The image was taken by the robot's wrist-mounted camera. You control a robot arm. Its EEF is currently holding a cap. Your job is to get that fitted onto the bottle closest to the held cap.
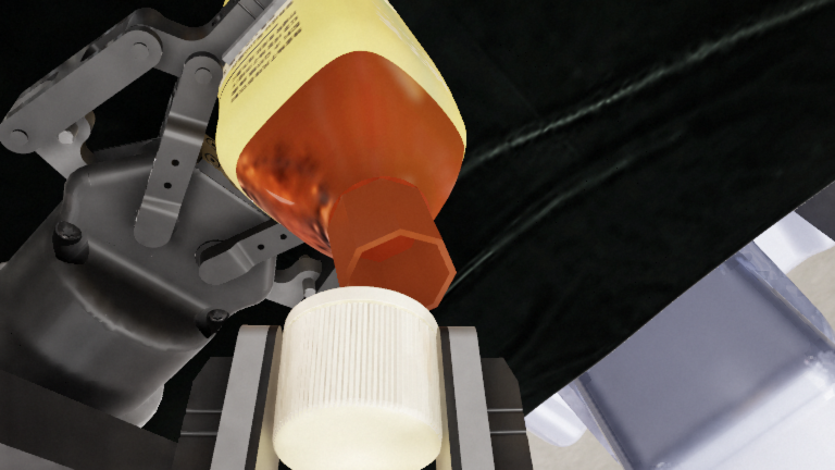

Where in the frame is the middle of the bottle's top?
[399, 279]
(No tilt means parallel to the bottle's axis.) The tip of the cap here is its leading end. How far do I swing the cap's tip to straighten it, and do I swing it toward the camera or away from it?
9°, away from the camera
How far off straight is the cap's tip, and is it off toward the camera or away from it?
9°, toward the camera
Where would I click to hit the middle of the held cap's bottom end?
[362, 331]
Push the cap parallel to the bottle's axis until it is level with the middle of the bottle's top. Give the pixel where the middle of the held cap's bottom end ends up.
[357, 309]
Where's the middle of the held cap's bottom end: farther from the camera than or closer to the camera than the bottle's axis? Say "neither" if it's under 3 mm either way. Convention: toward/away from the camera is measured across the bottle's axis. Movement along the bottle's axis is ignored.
Farther
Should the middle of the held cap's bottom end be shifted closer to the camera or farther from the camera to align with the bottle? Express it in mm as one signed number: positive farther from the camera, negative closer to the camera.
-4.2
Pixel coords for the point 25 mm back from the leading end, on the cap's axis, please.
[358, 449]
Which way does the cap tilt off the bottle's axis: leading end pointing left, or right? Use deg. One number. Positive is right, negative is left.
14
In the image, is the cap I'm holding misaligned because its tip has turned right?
Yes
